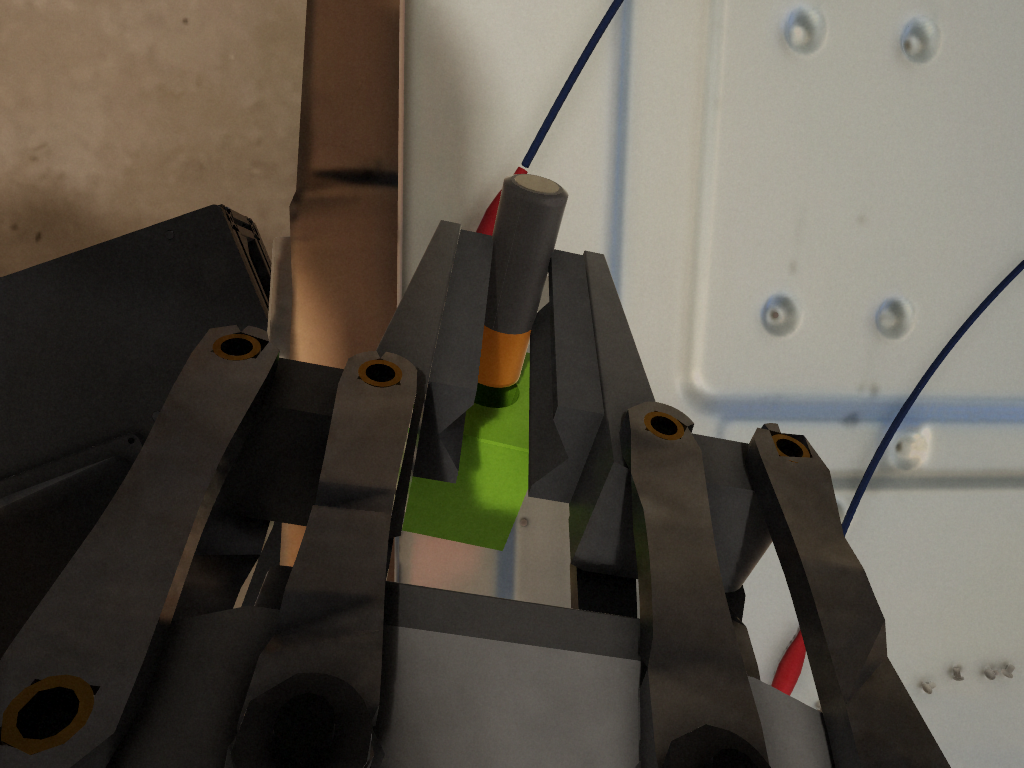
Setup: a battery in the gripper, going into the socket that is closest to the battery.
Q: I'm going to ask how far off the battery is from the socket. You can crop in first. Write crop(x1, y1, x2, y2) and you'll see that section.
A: crop(350, 190, 640, 480)
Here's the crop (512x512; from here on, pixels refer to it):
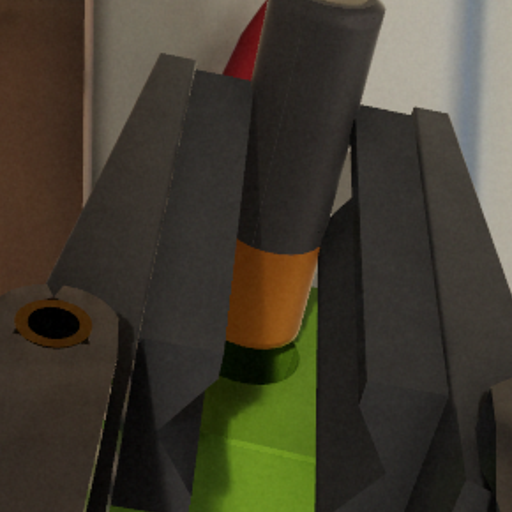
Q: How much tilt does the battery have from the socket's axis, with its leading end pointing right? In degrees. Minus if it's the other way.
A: +3
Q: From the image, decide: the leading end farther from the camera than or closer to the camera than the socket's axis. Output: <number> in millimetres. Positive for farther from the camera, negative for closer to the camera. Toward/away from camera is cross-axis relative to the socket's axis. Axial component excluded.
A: +2.2
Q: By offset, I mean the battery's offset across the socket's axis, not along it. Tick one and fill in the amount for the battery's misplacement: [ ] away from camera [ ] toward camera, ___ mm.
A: Away from camera, 2.2 mm
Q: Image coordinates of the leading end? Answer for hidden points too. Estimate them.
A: [249, 329]
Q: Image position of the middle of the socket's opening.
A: [242, 346]
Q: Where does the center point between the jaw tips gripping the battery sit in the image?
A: [287, 172]
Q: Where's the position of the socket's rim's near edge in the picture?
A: [231, 380]
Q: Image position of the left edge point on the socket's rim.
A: [185, 328]
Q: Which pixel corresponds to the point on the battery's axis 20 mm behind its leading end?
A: [277, 209]
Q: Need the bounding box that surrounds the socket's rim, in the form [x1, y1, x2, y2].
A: [184, 310, 299, 384]
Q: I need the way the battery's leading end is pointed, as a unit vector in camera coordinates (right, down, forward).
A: [-0.21, 0.79, 0.57]
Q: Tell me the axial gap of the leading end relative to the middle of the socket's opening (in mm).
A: 1.7
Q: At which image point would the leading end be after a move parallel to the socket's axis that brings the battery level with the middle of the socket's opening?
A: [246, 338]
